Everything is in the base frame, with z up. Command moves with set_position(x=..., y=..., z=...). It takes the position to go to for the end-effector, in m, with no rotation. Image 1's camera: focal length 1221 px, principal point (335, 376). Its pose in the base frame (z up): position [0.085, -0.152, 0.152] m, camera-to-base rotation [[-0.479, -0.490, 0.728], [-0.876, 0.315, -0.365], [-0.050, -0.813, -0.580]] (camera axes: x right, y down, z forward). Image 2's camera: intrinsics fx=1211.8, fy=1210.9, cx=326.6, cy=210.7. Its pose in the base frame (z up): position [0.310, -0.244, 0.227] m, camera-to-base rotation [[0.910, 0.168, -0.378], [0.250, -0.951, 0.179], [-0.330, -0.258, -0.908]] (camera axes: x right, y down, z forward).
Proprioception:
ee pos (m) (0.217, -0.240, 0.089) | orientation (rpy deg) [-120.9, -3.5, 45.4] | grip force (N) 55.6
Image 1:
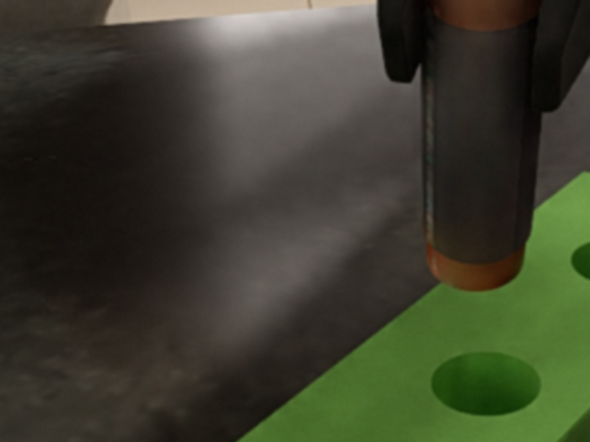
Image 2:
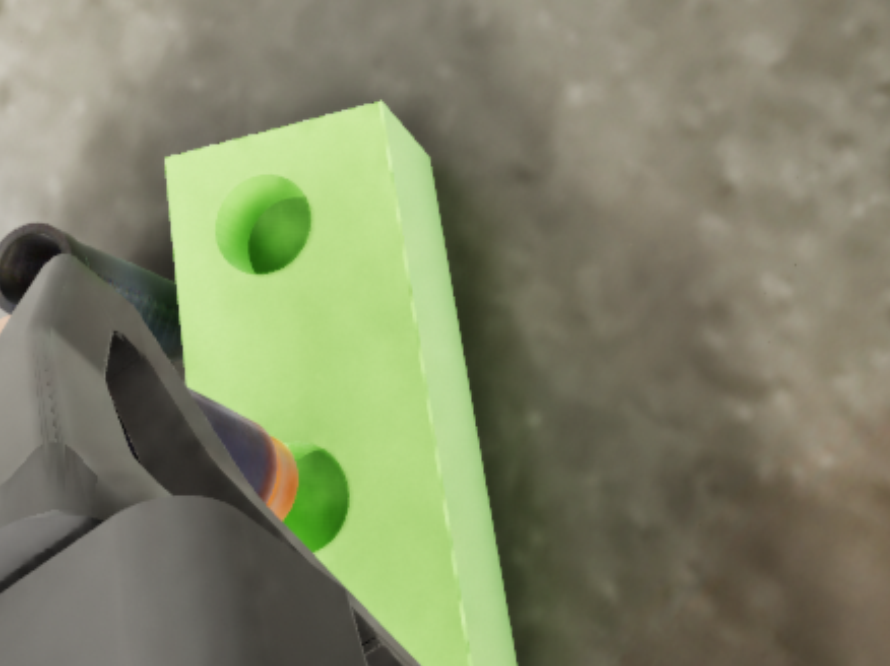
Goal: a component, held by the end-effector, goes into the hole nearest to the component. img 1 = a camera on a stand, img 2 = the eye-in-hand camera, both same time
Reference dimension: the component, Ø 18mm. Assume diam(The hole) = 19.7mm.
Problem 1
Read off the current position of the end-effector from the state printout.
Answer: (0.217, -0.240, 0.089)
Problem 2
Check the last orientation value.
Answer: [-120.9, -3.5, 45.4]
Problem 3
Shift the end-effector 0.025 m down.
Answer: set_position(x=0.217, y=-0.240, z=0.064)
